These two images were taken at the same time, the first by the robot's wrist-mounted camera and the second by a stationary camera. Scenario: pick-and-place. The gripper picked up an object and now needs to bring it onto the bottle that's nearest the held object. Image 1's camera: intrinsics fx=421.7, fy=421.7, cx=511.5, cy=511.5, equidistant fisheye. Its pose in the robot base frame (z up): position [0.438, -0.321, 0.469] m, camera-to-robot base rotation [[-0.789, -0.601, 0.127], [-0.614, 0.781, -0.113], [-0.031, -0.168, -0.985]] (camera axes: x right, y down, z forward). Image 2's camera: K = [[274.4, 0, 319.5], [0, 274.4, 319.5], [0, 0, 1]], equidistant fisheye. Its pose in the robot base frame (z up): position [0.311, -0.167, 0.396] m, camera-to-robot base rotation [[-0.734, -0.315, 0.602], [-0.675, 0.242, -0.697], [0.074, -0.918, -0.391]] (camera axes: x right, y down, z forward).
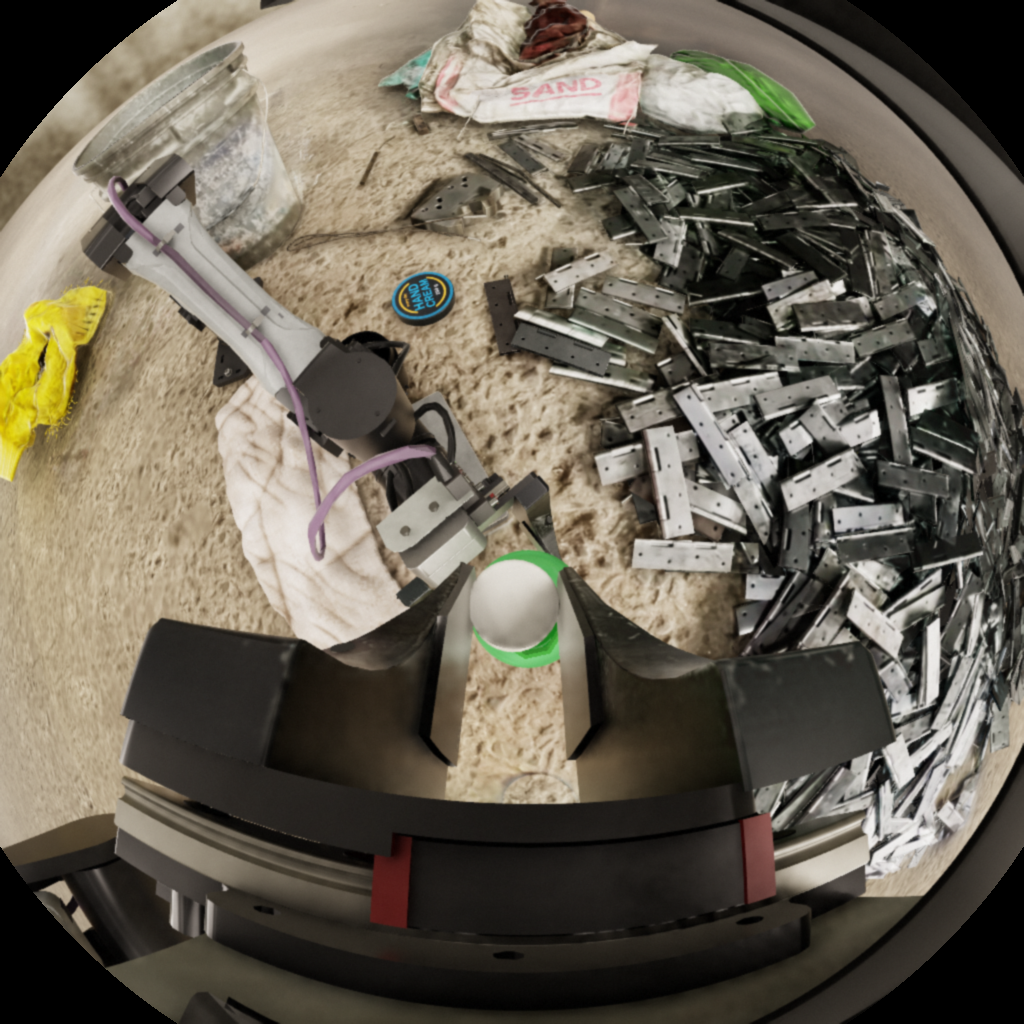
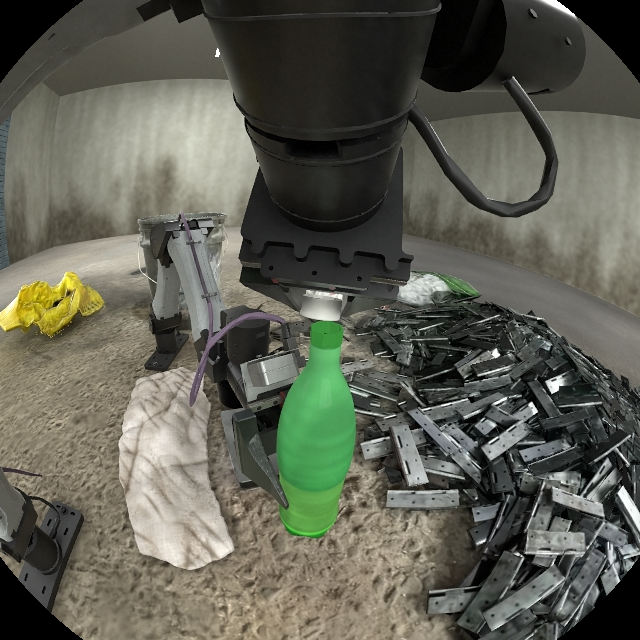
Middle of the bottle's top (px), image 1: (531, 626)
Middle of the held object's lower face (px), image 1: (513, 610)
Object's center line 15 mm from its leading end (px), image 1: (514, 603)
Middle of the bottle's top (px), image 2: (327, 327)
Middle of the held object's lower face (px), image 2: (319, 316)
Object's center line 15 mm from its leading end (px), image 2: (322, 297)
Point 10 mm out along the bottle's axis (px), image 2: (328, 314)
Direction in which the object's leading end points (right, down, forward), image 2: [-0.14, 0.98, 0.17]
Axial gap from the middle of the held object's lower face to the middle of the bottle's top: 5.1 mm
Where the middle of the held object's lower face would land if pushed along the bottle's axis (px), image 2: (319, 323)
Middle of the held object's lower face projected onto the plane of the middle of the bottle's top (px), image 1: (513, 609)
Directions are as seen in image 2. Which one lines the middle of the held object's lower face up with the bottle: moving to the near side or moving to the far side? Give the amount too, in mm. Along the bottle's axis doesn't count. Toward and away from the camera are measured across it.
Near side, 6.5 mm
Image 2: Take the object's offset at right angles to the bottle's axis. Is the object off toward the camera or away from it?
away
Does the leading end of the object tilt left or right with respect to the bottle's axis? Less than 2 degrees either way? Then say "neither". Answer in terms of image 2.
Left
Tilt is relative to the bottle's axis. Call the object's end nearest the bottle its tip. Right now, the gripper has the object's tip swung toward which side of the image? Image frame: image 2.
Left
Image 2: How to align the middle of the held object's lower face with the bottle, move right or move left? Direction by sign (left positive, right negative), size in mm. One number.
-6.3
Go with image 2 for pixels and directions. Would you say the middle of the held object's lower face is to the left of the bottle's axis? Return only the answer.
Yes
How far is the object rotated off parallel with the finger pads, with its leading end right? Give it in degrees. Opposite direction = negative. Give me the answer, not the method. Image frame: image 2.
-1
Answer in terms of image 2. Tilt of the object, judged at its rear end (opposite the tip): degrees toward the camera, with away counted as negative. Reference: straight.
-13°
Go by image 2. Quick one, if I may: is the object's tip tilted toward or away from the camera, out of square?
Toward
